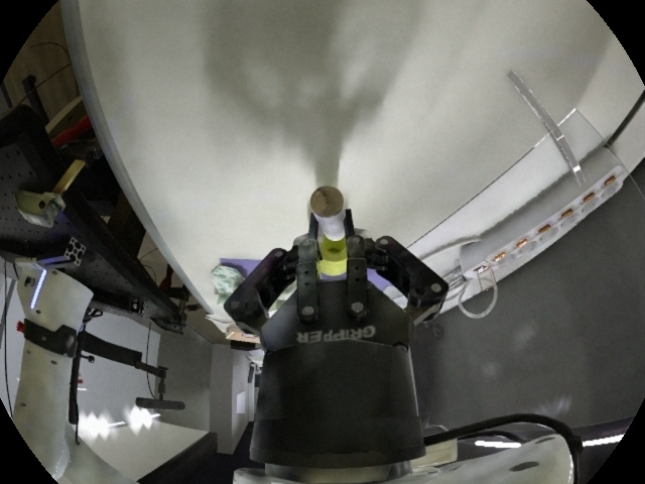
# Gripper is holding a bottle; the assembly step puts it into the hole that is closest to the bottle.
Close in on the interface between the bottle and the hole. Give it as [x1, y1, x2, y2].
[280, 110, 430, 260]
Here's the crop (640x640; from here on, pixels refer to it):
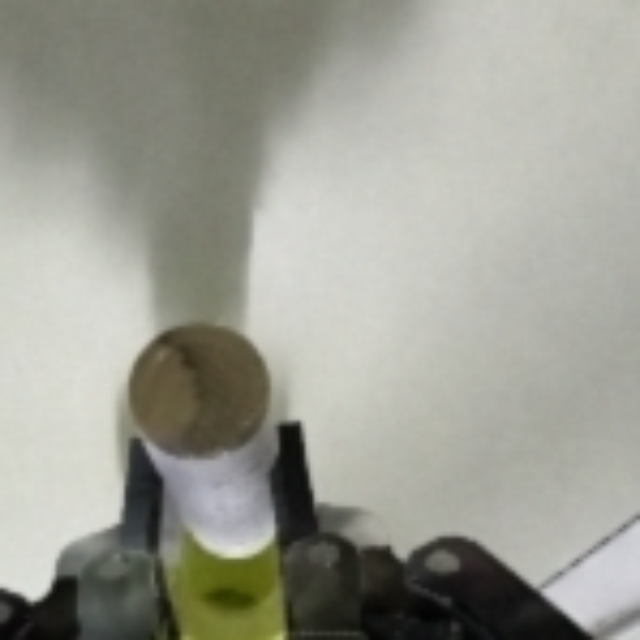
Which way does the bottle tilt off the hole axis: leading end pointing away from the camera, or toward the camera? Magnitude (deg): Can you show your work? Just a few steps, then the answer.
If it were straight, the bottle would be seen about 34° from end-on
It's seen about 17° from end-on
Its back end leans 34 - 17 = 17° toward the camera, so its leading end points away from the camera
Final answer: Away, 17 degrees
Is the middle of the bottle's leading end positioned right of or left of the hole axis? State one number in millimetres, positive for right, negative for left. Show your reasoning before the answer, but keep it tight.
Leading end at [235, 515], hole at [230, 567]
Gap along the axis ≈ 22.6 mm
Pushed straight in, it lands at [231, 567]
Its miss has a component of 1.0 px right
Scale that way ≈ 4.04 px/mm
Offset = 1.0 / 4.04 = 0.2 mm
Final answer: 0.2
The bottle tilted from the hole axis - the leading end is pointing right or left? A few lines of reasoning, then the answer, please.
Leading end at [235, 515]
50 mm back along its center line: [214, 438]
If it were straight, that would be at [244, 368]
The difference has a component of 25.1 px left
At about 5.33 px/mm, that's 25.1 / 5.33 = 4.7 mm
Its back end leans asin(4.7 / 50) = 5° that way, so its leading end points right
Final answer: Right
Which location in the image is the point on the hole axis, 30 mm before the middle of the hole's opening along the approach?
[235, 497]
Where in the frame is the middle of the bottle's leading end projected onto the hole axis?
[233, 516]
